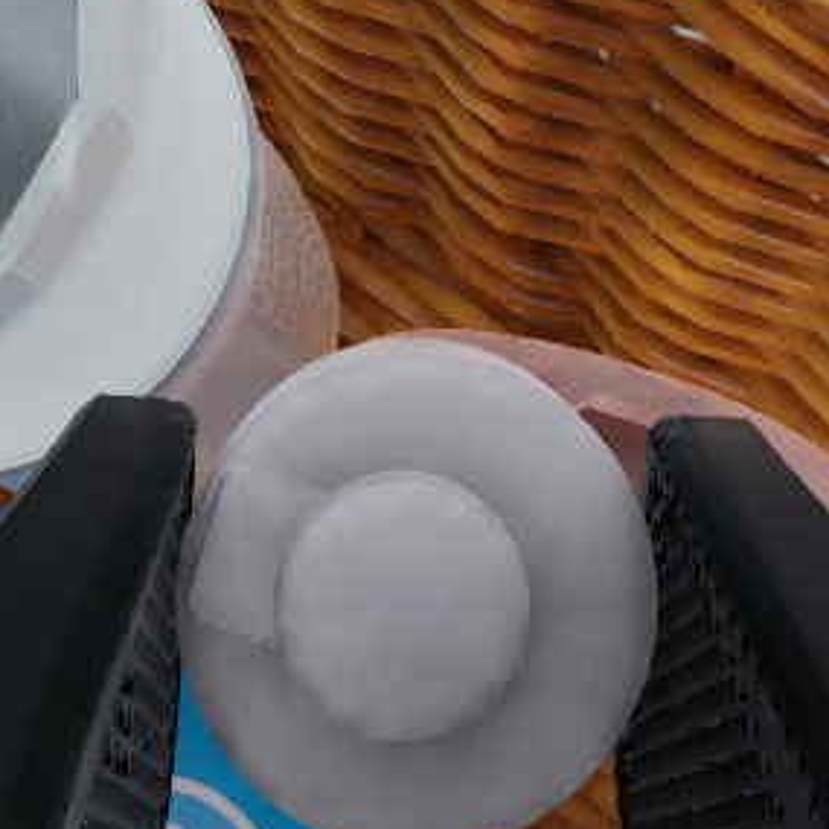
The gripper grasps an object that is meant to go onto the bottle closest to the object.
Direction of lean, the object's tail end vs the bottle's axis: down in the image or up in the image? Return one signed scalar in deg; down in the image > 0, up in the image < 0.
9.0
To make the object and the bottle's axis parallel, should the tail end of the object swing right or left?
left
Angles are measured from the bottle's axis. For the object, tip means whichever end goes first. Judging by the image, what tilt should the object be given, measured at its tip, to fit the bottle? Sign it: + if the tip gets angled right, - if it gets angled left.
2.8°
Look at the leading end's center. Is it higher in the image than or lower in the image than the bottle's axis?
lower
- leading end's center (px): [410, 556]
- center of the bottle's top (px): [613, 529]
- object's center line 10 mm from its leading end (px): [415, 587]
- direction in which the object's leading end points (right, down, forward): [-0.03, 0.14, 0.99]
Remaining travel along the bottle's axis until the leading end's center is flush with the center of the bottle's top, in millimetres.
Hard to tell from nearly end-on: roughly 1 to 16 mm. A look from the side would settle it.
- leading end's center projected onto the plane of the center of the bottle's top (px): [415, 555]
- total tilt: 9.4°
